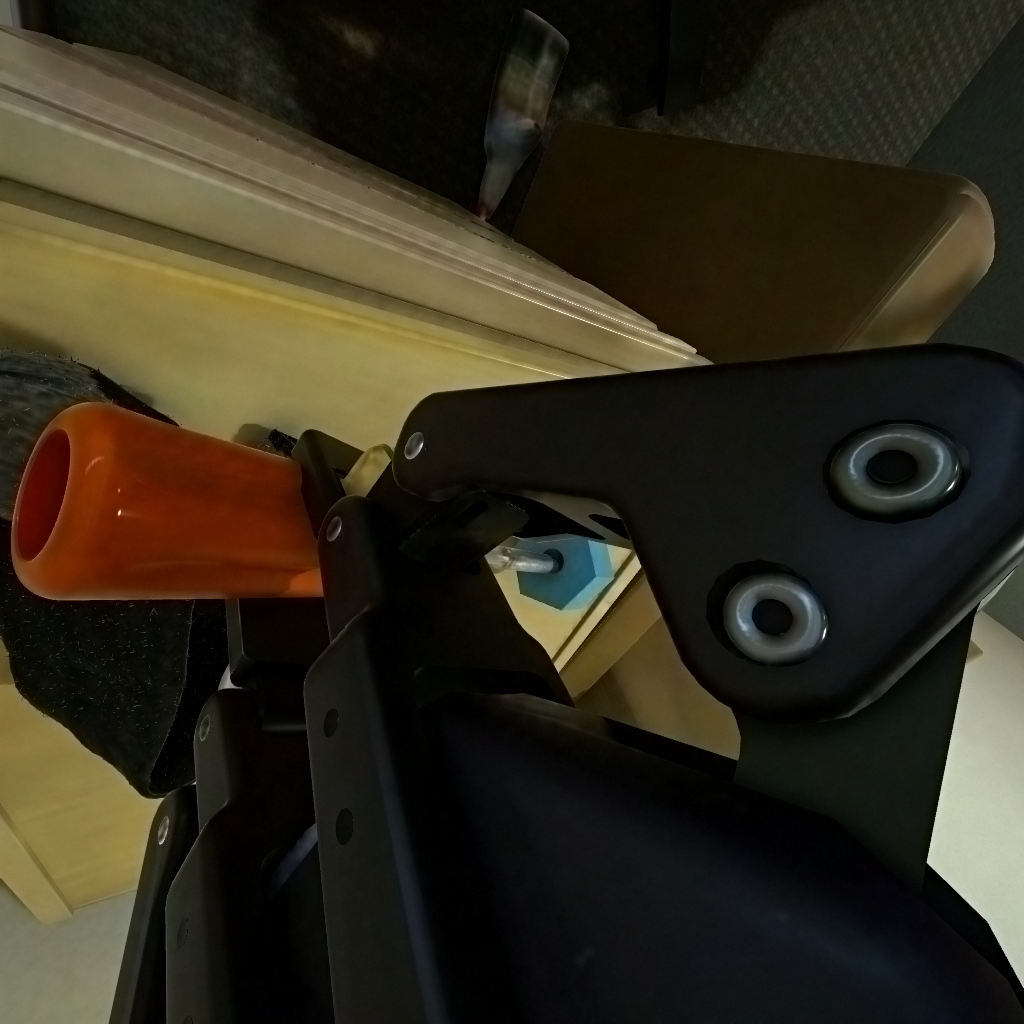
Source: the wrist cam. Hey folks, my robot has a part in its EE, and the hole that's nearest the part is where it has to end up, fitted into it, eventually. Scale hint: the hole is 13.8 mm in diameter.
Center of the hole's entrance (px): (551, 561)
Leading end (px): (557, 565)
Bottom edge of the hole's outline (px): (550, 574)
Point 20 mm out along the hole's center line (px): (534, 558)
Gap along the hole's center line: 1.4 mm
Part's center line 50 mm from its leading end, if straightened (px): (509, 559)
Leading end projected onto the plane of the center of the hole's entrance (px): (558, 565)
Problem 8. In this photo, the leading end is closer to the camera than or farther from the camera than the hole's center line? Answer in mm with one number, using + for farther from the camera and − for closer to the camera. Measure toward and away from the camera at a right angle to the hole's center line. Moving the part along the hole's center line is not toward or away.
-4.1
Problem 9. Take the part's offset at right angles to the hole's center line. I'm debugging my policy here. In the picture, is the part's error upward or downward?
Downward
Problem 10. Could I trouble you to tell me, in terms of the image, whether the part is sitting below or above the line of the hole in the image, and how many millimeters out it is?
Below, 1.8 mm
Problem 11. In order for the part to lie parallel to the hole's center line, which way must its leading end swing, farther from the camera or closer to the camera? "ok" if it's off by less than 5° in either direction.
ok
